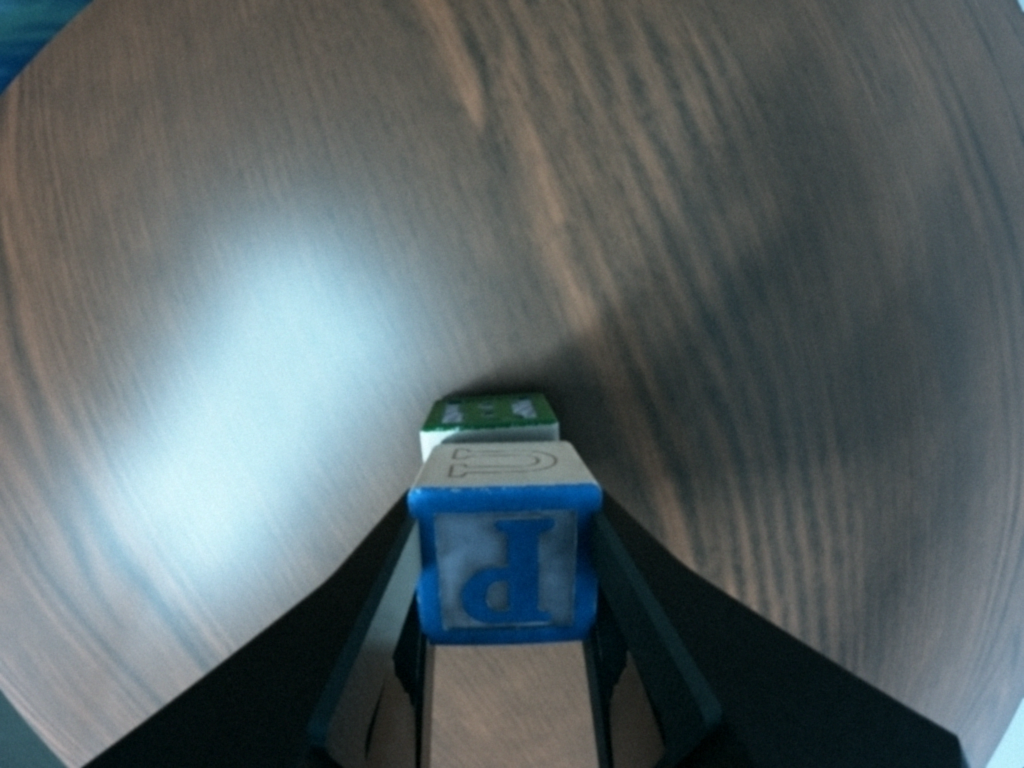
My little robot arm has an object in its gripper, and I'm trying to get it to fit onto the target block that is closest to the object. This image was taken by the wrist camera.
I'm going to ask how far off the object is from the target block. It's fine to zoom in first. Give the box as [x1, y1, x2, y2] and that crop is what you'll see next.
[370, 320, 650, 600]
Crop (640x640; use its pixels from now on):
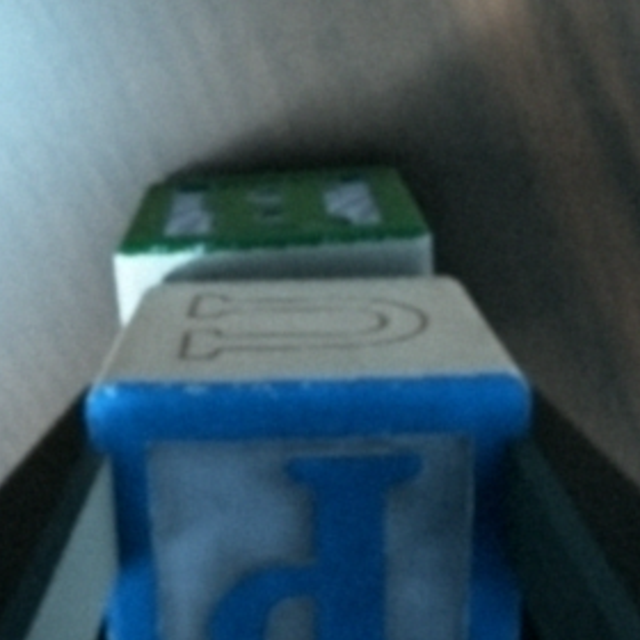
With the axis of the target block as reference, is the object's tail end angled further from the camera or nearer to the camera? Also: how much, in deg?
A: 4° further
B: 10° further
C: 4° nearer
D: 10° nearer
C
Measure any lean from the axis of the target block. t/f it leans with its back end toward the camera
true
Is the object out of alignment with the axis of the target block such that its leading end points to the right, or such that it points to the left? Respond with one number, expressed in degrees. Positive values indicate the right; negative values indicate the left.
0
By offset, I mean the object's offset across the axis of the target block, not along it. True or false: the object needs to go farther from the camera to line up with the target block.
False
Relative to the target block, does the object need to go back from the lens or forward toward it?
Forward toward the lens, 3.4 mm.
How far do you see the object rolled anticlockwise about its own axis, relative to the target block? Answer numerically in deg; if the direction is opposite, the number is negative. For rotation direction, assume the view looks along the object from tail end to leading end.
-3
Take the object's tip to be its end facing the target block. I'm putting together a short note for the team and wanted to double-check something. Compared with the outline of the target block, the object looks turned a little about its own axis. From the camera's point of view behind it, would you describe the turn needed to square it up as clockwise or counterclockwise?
Counterclockwise
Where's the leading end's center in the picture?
(303, 430)
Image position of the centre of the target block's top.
(282, 388)
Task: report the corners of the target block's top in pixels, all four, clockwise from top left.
(112, 248), (430, 227), (438, 510), (148, 530)
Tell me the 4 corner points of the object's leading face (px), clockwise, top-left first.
(138, 280), (462, 273), (456, 561), (156, 569)
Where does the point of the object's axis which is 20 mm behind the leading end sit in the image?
(309, 519)
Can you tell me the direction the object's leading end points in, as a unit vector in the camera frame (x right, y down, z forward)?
[-0.04, -0.11, 0.99]
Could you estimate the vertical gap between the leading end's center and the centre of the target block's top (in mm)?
2.8
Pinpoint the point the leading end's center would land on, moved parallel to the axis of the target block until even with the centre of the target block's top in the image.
(302, 418)
